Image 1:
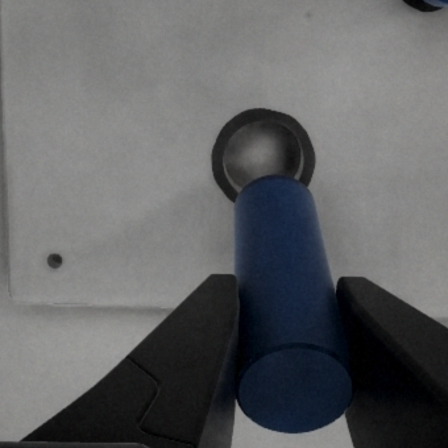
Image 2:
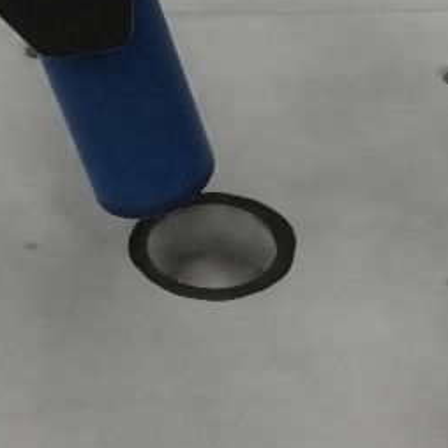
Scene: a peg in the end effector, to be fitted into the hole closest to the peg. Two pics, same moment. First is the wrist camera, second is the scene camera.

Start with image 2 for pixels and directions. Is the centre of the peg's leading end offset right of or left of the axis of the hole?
left
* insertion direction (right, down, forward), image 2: [-0.02, 0.82, 0.56]
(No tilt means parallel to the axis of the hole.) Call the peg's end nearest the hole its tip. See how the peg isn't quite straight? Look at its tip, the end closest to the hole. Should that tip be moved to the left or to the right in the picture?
Left
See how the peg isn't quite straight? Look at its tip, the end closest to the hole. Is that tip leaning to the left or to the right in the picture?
Right
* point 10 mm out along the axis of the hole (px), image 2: (214, 185)
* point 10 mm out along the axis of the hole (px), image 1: (265, 168)
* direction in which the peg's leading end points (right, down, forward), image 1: [0.01, -0.47, 0.89]
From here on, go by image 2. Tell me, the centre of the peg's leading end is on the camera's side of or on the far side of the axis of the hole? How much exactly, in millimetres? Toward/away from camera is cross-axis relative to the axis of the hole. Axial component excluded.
camera's side, 2 mm
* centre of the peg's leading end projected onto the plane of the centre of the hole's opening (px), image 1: (271, 197)
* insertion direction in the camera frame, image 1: [0.02, -0.19, 0.98]
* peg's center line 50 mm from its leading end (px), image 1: (295, 391)
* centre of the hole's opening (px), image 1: (263, 161)
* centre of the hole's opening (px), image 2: (212, 245)
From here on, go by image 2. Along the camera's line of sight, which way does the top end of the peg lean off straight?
Toward the camera
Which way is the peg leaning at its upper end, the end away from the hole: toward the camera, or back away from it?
Toward the camera
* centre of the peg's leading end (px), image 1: (274, 210)
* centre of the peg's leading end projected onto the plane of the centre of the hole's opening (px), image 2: (154, 256)
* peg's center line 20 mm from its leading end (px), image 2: (110, 58)
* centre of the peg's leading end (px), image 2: (155, 178)
